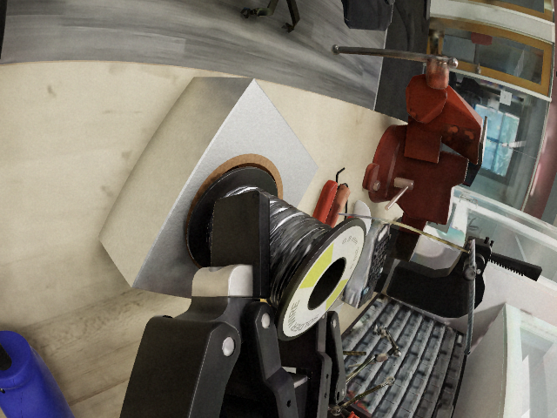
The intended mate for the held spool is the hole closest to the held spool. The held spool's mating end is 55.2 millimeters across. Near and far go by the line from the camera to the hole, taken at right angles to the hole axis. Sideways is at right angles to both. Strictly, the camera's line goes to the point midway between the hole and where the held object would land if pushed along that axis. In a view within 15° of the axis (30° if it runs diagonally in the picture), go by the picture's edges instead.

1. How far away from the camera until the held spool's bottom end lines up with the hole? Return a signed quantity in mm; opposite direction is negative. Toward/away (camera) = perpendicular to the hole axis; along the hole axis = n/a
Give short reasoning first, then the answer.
Leading end at (235, 220), hole at (240, 217)
Gap along the axis ≈ 4.1 mm
Pushed straight in, it lands at (230, 217)
Its miss has a component of 9.4 px closer to the camera
Scale that way ≈ 1.3 px/mm
Offset = 9.4 / 1.3 = 7.2 mm
Answer: 7.2
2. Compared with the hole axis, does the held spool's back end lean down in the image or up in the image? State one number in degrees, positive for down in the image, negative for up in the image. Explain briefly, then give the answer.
Leading end at (235, 220)
50 mm back along its center line: (318, 277)
If it were straight, that would be at (322, 268)
The difference has a component of 10.1 px down in the image
At about 2.58 px/mm, that's 10.1 / 2.58 = 3.9 mm
Its back end leans asin(3.9 / 50) = 4° that way, so its leading end points up in the image
Answer: 4
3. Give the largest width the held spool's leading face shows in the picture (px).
113 px
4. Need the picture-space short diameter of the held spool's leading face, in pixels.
74 px
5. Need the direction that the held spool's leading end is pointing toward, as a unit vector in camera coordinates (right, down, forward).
[-0.72, -0.42, 0.55]
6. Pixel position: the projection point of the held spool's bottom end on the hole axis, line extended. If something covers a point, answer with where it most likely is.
(246, 220)
